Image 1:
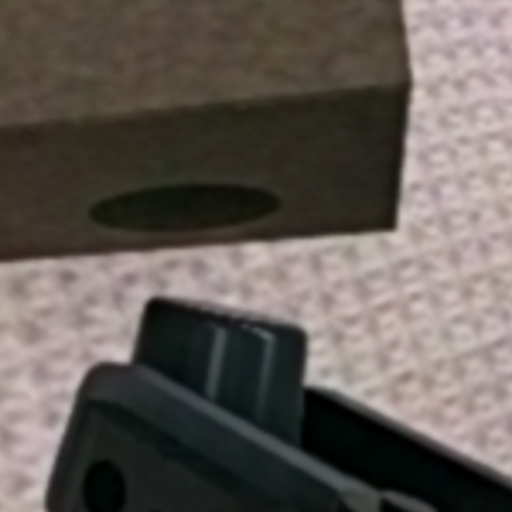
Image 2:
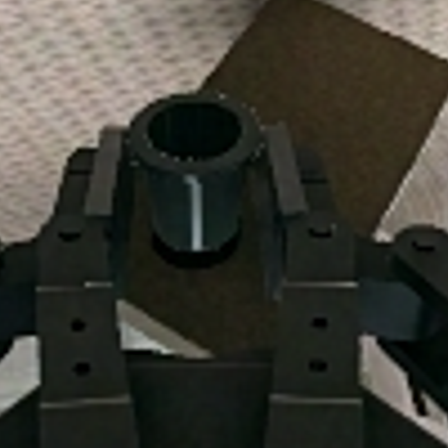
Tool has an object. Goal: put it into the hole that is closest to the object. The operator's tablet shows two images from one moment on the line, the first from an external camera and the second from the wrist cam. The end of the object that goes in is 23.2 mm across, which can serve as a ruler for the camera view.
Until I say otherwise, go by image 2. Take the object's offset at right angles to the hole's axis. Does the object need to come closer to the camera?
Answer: No.

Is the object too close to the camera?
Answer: Yes.

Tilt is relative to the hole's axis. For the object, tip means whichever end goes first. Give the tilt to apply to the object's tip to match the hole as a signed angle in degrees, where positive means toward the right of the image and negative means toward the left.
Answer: -2°

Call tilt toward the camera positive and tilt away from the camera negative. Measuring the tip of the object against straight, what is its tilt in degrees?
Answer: +20°

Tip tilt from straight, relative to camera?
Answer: 20° toward the camera.

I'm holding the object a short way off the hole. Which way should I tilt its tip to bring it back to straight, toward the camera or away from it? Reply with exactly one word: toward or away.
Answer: away
